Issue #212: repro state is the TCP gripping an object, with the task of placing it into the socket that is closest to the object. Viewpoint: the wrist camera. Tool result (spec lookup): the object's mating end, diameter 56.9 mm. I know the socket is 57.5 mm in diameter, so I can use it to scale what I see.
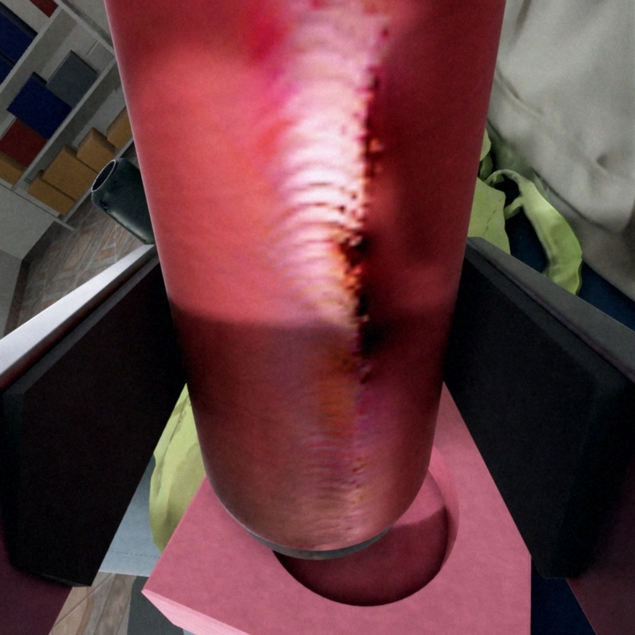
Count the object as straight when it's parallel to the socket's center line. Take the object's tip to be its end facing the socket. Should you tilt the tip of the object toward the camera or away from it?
away
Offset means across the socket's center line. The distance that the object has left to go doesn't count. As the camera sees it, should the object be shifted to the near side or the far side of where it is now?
the near side
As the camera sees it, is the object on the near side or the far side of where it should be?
the far side
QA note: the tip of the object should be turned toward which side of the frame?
Left
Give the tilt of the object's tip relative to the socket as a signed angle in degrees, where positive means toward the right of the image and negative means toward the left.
+2°
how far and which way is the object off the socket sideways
12.2 mm left
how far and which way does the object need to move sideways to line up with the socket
12.2 mm right
